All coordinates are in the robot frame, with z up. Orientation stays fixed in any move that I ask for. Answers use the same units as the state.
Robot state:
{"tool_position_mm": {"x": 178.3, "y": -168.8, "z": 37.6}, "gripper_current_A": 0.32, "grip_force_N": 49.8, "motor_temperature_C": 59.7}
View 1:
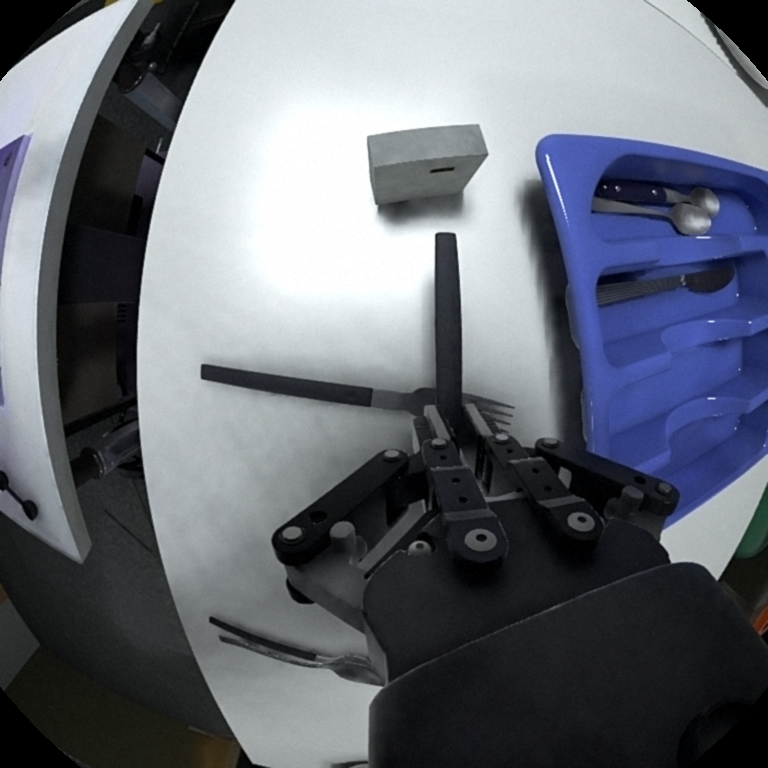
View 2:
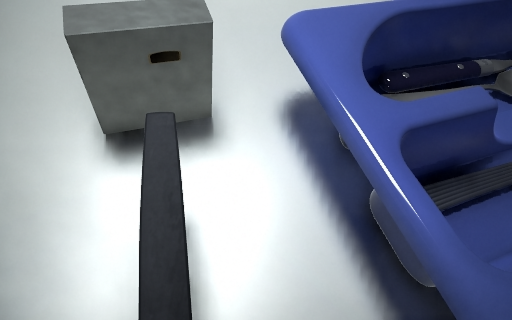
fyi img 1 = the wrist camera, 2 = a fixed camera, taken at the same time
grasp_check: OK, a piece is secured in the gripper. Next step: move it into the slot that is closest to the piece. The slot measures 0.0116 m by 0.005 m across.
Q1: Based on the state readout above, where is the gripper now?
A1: {"x": 178.3, "y": -168.8, "z": 37.6}
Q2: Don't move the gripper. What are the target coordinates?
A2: {"x": 178.3, "y": -168.8, "z": 37.6}
